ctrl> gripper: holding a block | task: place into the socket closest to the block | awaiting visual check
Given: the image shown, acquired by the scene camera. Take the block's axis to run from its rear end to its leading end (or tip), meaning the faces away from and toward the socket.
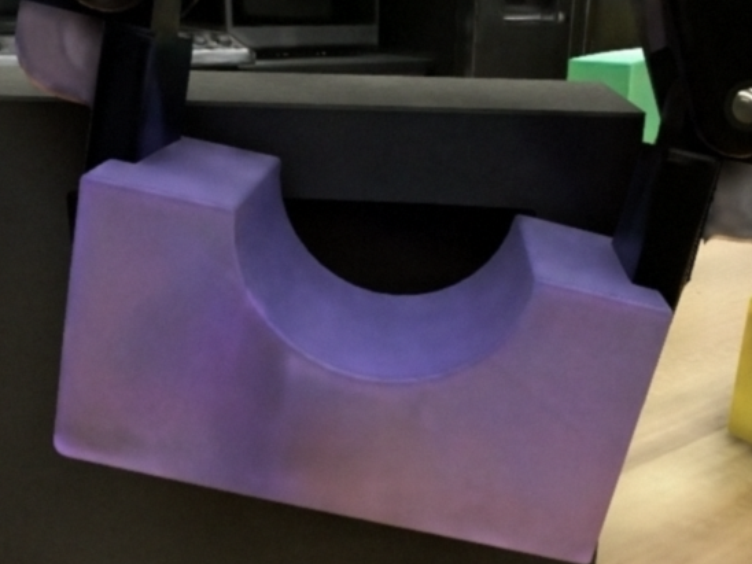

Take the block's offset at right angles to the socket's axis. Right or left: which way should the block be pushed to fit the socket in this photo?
It should be pushed to the left.
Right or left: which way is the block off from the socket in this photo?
It's off to the right.
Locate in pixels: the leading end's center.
(368, 298)
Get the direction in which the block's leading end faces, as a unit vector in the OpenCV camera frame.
[0.04, -0.35, 0.93]
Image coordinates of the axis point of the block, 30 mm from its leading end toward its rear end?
(351, 364)
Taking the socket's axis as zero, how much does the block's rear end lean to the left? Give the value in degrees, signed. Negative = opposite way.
+1
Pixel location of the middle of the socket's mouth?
(301, 314)
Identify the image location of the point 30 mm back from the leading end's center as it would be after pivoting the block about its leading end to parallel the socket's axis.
(354, 367)
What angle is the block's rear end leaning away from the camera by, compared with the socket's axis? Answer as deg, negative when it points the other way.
-1
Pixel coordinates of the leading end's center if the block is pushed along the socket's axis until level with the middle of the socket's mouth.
(369, 294)
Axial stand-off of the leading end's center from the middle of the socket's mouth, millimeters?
2 mm
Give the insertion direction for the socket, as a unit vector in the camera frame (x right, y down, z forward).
[0.03, -0.37, 0.93]
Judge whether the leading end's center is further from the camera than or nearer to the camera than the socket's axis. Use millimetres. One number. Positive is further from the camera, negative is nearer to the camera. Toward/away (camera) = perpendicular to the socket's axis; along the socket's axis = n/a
-7
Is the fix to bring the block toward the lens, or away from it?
Away from the lens, 7 mm.
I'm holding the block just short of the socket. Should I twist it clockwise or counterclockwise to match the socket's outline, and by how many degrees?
Counterclockwise, 11 degrees.
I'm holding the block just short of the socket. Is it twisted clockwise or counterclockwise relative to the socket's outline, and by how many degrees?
Clockwise, 11 degrees.
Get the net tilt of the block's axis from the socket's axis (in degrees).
1°
